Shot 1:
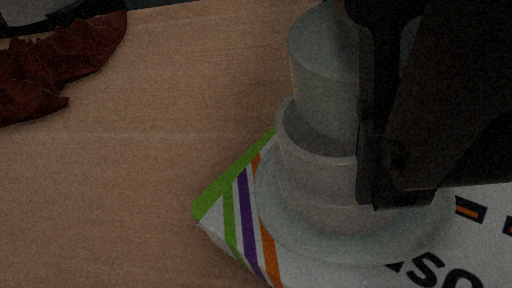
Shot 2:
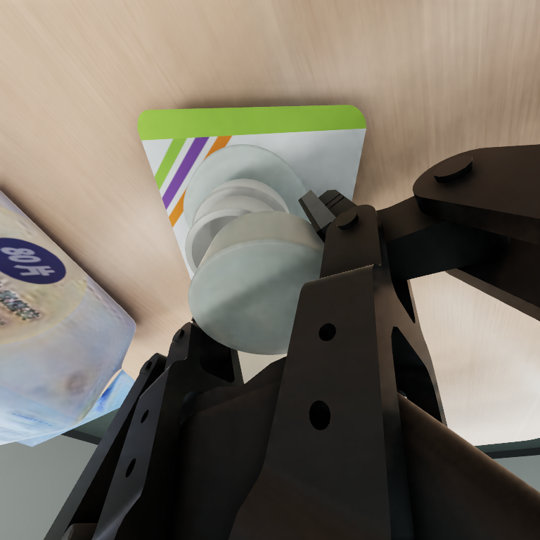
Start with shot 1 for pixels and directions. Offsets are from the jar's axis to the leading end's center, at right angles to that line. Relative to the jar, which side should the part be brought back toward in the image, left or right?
Left
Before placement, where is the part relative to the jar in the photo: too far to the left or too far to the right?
It's too far to the right.
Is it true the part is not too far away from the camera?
No
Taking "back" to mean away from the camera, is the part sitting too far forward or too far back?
too far back
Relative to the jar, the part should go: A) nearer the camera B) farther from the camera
A
